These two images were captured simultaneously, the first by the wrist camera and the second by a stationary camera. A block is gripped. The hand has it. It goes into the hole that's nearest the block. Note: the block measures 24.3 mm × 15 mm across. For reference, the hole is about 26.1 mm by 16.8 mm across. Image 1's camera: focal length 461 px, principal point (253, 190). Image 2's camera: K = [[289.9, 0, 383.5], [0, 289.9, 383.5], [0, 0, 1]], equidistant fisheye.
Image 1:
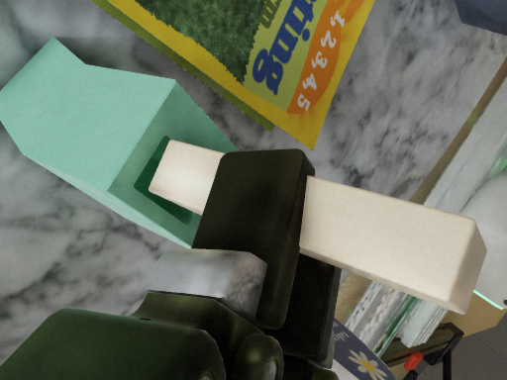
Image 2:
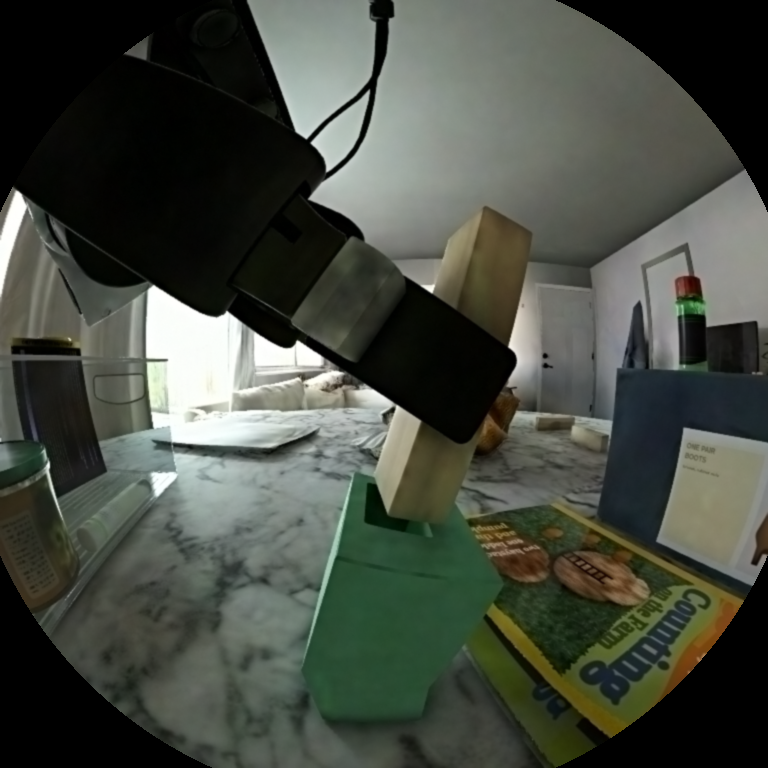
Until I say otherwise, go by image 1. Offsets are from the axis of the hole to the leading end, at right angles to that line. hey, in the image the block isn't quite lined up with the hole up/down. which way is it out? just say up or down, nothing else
up

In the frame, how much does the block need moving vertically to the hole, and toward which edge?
2 mm, toward the bottom edge

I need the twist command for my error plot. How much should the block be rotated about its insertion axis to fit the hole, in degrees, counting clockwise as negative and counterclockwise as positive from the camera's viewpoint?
-9°

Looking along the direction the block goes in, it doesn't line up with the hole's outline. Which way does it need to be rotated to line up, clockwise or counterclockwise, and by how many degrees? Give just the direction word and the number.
clockwise 9

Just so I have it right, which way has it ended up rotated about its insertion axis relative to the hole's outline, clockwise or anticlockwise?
Anticlockwise

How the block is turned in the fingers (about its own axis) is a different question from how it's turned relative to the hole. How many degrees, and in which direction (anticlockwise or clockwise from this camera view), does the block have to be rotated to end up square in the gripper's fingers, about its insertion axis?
11°, clockwise

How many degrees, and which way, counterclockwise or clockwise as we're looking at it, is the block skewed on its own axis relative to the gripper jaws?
11 degrees counterclockwise
